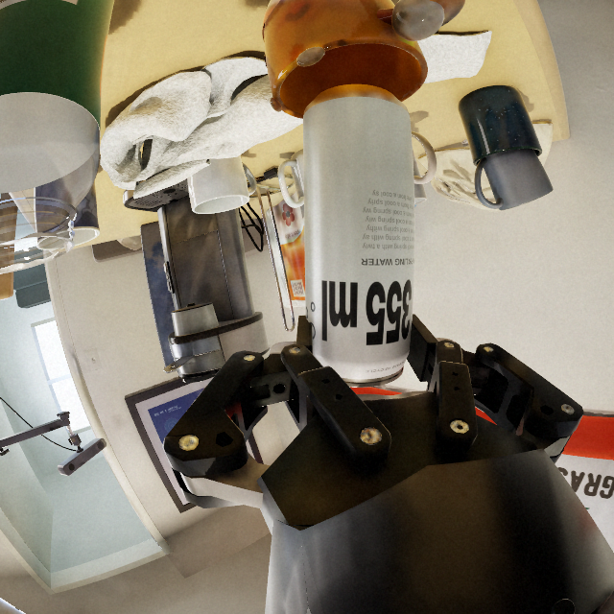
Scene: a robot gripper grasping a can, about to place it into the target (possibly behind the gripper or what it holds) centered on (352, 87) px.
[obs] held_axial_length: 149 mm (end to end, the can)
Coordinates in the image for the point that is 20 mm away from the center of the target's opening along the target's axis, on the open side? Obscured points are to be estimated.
[361, 117]
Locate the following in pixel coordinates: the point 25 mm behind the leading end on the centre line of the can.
[357, 142]
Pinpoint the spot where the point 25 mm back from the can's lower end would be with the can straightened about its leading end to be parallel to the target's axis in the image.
[366, 141]
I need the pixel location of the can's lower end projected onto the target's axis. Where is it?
[355, 98]
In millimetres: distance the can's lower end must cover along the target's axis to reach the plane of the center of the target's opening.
8 mm
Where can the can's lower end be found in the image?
[355, 102]
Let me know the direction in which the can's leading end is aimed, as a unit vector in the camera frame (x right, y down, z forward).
[-0.01, -0.98, -0.20]
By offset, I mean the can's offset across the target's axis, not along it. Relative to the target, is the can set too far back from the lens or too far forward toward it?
Too far back from the lens, 5 mm.
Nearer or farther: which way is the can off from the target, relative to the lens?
Farther
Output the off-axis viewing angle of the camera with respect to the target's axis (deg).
59.4
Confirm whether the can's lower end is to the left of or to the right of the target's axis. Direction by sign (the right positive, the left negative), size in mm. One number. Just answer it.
-1
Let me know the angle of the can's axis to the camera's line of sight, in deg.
63.3
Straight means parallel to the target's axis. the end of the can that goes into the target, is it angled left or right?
right
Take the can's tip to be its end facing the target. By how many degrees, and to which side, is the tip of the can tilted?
11.6° to the right
